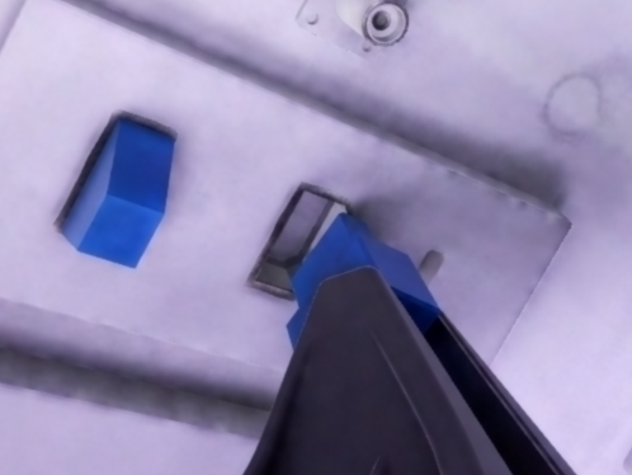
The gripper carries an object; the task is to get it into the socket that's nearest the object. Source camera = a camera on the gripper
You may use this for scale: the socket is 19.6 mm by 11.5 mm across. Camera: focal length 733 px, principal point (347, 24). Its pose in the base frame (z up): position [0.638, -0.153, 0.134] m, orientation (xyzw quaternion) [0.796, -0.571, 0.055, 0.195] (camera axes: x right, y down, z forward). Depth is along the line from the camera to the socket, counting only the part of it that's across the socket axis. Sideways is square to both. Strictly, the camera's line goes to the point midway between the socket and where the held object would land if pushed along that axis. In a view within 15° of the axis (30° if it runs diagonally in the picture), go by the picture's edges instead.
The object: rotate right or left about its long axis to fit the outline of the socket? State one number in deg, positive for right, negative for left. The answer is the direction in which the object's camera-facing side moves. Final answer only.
-5
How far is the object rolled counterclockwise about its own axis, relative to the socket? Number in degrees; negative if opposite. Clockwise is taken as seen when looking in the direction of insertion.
-5
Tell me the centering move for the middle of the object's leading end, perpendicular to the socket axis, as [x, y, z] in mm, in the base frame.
[-0.6, 4.3, 0.0]
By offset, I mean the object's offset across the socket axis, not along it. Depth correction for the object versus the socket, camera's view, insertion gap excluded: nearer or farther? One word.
nearer
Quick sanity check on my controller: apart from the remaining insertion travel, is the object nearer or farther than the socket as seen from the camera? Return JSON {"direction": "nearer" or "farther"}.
{"direction": "farther"}
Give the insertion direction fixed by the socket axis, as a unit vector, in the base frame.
[0.00, 0.00, -1.00]
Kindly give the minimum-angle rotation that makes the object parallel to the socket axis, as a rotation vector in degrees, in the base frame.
[1, 3, 0]
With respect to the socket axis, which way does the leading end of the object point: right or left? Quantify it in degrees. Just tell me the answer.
Right, 3°
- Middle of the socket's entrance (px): (305, 245)
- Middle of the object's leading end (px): (332, 254)
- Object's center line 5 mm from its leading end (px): (339, 271)
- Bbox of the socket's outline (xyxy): [257, 191, 347, 293]
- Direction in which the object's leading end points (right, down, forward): [-0.27, -0.30, 0.92]
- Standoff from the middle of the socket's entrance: 3.1 mm
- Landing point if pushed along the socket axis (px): (327, 245)
